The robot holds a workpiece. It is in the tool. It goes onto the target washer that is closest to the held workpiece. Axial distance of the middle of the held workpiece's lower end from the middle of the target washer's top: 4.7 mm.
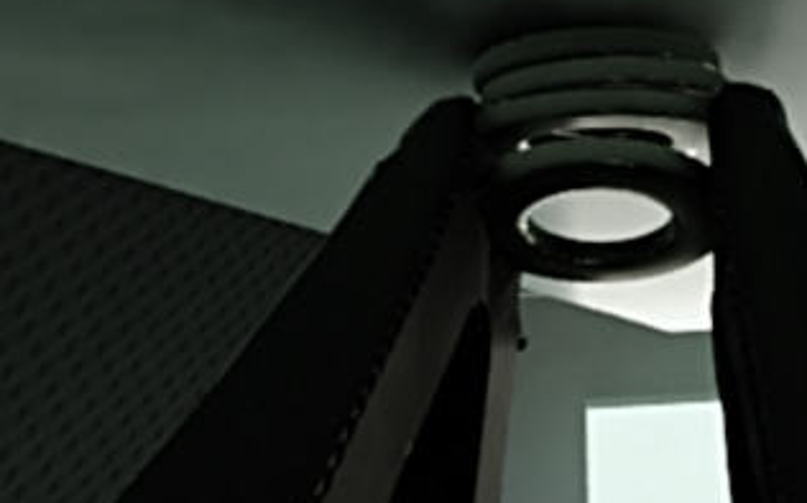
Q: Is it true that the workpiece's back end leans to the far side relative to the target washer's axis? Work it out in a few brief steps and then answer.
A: If it were straight, the workpiece would be seen about 82° from end-on
It's seen about 62° from end-on
Its back end leans 82 - 62 = 20° to the near side, so its leading end points to the far side
Answer: no
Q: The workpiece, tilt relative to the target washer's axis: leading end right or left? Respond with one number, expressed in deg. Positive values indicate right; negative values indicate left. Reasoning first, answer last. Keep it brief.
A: Leading end at (600,206)
10 mm back along its center line: (597,343)
If it were straight, that would be at (603,351)
The difference has a component of 6.0 px left
At about 14.69 px/mm, that's 6.0 / 14.69 = 0.4 mm
Its back end leans asin(0.4 / 10) = 2° that way, so its leading end points right
Answer: 2
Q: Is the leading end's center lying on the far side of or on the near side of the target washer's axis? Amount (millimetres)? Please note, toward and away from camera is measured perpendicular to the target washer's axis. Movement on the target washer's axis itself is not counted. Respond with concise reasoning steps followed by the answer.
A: Leading end at (600,206), target washer at (599,146)
Gap along the axis ≈ 4.7 mm
Pushed straight on, it lands at (599,144)
Its miss has a component of 1.8 px to the near side
Scale that way ≈ 2.77 px/mm
Offset = 1.8 / 2.77 = 0.6 mm
Answer: near side, 0.6 mm
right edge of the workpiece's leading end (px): (731,205)
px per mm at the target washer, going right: 13.0
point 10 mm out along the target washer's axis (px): (602,282)
